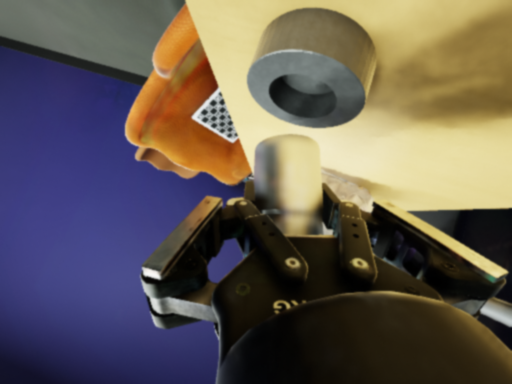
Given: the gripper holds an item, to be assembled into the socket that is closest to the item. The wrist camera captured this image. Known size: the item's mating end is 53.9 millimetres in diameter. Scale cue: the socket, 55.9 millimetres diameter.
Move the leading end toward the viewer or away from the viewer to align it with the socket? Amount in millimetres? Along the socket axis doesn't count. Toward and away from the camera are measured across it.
8.0 mm toward
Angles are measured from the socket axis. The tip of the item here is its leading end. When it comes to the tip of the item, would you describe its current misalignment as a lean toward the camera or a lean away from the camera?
Away
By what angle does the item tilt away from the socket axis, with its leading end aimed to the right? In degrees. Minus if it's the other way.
-18
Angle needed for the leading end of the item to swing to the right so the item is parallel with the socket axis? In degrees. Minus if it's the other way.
18
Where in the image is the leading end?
(286, 145)
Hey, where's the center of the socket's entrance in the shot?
(301, 99)
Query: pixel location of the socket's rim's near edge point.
(308, 76)
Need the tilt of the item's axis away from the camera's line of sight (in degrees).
68
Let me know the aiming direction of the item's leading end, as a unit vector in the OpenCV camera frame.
[0.01, -0.99, 0.16]
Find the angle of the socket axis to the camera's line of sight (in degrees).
58
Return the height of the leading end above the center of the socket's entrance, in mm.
38.0
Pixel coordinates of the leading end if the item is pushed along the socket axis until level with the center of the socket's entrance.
(299, 104)
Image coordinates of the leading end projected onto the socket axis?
(287, 142)
